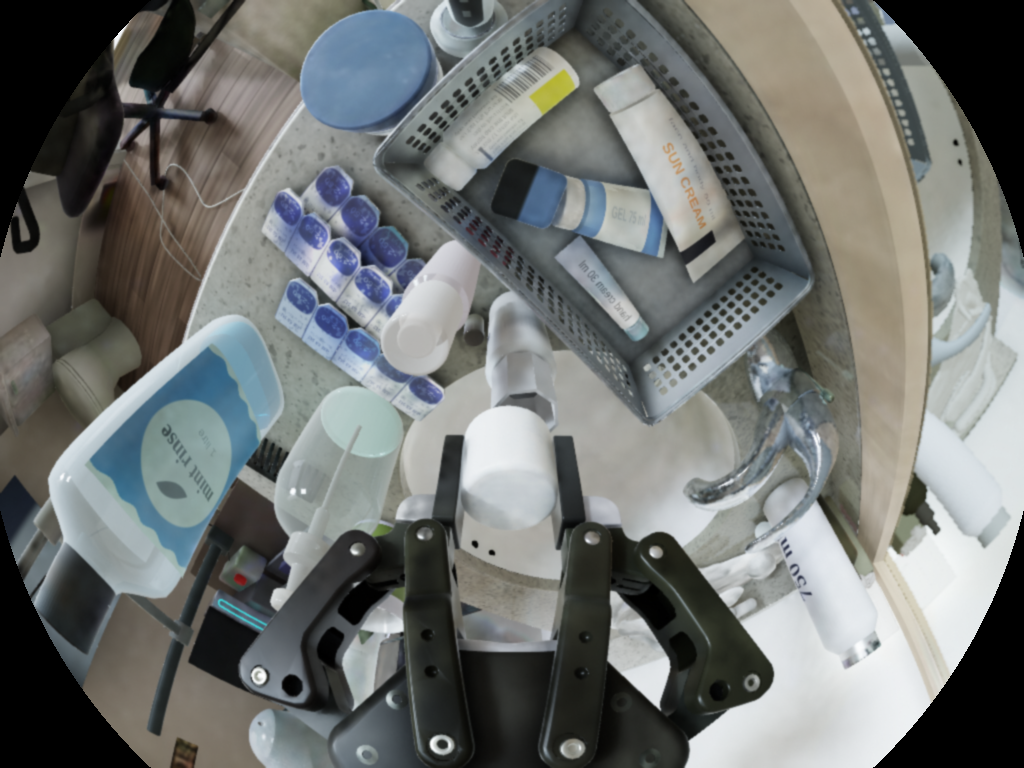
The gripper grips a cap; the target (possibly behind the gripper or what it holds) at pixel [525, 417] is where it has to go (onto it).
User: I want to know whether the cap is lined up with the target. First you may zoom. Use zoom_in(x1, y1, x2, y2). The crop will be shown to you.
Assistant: zoom_in(410, 300, 640, 530)
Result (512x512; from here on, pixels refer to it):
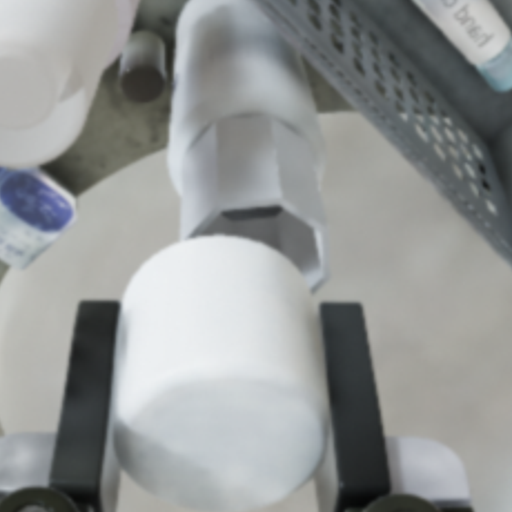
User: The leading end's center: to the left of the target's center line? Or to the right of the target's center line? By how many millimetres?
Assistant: Left, 7 mm
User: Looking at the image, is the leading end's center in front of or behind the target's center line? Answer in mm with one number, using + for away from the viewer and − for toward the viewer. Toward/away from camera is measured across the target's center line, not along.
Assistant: 5
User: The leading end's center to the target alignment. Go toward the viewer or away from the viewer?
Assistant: Toward
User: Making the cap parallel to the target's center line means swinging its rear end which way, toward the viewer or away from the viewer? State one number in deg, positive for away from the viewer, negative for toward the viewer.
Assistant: 3.3
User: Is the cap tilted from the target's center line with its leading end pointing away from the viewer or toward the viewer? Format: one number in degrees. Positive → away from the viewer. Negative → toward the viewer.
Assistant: 3.3
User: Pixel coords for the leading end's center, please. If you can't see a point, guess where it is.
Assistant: (217,310)
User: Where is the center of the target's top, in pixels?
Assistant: (256,262)
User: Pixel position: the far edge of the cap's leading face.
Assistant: (222,380)
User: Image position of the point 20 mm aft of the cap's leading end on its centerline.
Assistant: (219,386)
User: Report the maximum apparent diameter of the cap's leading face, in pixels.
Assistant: 188 px
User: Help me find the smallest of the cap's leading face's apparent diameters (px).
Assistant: 148 px
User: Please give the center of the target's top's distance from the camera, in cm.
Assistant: 14.8 cm
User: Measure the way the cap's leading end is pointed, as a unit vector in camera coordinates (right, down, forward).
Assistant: [-0.03, -0.48, 0.88]
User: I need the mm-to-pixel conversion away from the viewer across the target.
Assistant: 4.3
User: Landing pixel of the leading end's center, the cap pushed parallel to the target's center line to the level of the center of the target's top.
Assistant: (217,287)
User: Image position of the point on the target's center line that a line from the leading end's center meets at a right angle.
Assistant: (258,285)
